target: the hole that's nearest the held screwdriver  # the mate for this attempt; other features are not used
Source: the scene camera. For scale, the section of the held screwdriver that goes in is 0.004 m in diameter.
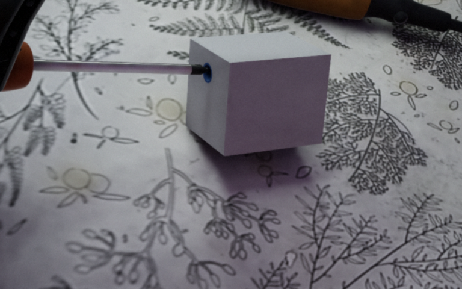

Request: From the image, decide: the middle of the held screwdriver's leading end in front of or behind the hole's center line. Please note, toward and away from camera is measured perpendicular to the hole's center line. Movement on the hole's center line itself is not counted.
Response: in front
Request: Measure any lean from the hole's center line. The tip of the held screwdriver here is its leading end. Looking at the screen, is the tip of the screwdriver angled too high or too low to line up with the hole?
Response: Too low
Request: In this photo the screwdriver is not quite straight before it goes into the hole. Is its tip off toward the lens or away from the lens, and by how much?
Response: Away from the lens, 5°
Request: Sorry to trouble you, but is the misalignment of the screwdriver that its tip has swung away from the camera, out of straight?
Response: Yes
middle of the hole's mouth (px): [207, 72]
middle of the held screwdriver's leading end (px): [207, 69]
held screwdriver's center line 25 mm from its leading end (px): [148, 68]
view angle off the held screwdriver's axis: 60°
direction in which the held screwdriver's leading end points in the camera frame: [0.85, -0.01, 0.53]
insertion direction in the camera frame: [0.88, -0.11, 0.45]
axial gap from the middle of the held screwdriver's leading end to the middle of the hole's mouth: 2 mm
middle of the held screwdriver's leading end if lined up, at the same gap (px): [202, 73]
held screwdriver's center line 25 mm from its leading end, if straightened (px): [146, 75]
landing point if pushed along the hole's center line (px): [212, 69]
